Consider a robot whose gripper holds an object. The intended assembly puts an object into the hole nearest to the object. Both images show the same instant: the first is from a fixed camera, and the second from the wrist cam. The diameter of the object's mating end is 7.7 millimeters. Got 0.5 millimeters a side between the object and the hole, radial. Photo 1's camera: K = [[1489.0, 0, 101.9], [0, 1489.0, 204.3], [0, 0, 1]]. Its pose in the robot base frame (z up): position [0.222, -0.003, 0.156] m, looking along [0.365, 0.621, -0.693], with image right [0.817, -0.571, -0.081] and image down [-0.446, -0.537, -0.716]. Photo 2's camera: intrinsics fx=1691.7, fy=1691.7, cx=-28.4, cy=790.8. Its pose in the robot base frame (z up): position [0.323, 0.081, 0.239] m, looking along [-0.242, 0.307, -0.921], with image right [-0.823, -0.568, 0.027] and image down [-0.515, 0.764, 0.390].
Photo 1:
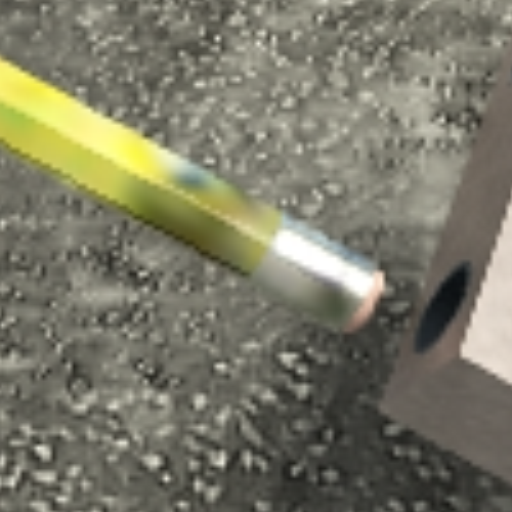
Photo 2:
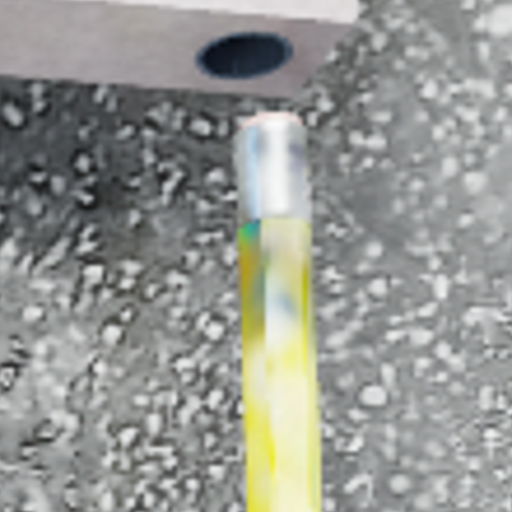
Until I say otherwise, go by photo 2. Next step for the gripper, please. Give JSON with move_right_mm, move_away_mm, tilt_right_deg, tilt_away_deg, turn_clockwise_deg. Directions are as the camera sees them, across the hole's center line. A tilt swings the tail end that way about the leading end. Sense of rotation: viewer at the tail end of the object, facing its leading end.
{"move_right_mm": -2.1, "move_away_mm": -2.0, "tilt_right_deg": 0, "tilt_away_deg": -1, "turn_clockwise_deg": 0}
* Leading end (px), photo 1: (370, 301)
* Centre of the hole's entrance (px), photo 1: (442, 307)
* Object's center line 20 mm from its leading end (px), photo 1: (184, 201)
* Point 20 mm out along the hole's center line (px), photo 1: (259, 206)
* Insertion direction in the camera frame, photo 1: [0.88, 0.48, 0.05]
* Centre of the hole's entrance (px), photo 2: (243, 56)
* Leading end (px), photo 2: (267, 122)
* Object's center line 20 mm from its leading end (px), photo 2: (273, 310)
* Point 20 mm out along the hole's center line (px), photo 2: (251, 243)
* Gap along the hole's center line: 6.4 mm
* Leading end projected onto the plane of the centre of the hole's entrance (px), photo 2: (264, 63)
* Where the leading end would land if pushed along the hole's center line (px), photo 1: (429, 334)
